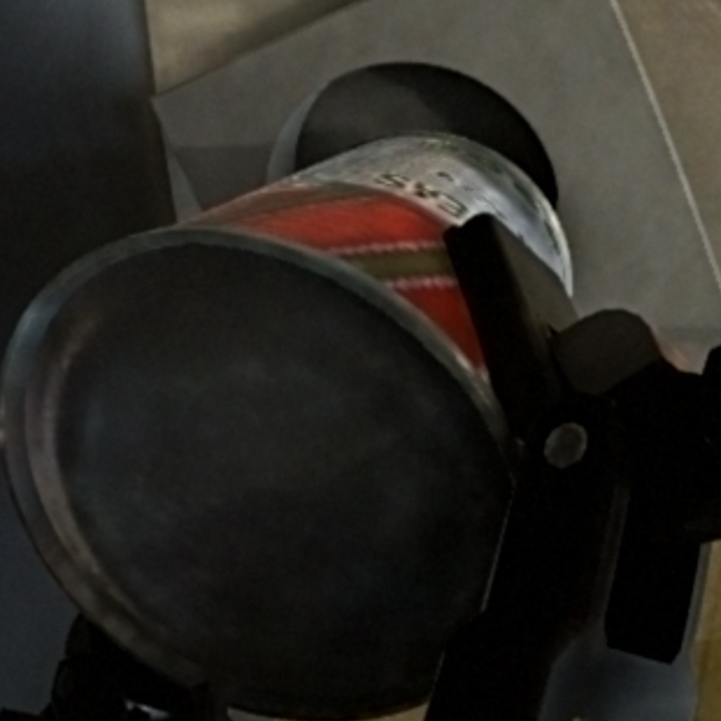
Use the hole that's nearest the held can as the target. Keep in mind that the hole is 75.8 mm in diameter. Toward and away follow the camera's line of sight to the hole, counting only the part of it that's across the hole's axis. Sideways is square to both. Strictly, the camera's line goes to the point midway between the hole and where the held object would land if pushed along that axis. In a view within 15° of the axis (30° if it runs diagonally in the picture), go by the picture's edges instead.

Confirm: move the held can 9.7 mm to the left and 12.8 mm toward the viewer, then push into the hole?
No. Tilt the held can's back end 6° to the right and 7° away from the viewer, pivoting on its leading end. Then make that move, and slide it straight in.
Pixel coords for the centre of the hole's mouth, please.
(408, 209)
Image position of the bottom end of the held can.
(420, 279)
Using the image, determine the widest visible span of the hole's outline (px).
297 px
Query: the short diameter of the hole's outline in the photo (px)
274 px
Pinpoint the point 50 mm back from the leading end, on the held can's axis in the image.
(366, 349)
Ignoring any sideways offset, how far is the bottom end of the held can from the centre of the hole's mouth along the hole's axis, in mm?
8.1 mm
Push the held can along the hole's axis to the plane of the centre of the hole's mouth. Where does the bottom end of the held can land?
(425, 266)
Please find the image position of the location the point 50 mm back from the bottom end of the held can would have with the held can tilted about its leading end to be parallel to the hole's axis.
(380, 384)
